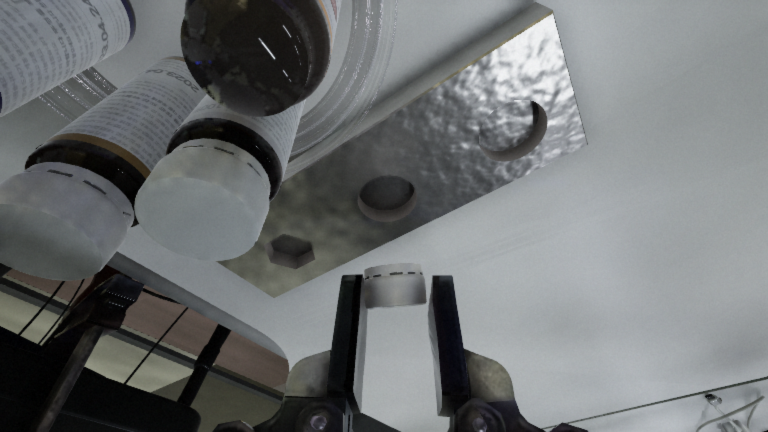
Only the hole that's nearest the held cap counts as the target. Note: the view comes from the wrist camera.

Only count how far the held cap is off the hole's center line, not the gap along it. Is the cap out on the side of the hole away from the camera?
Yes

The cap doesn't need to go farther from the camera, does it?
No, it doesn't.

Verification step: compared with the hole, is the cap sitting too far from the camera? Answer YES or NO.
YES

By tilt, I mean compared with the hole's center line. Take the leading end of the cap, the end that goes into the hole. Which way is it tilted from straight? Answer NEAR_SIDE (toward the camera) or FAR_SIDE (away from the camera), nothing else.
NEAR_SIDE
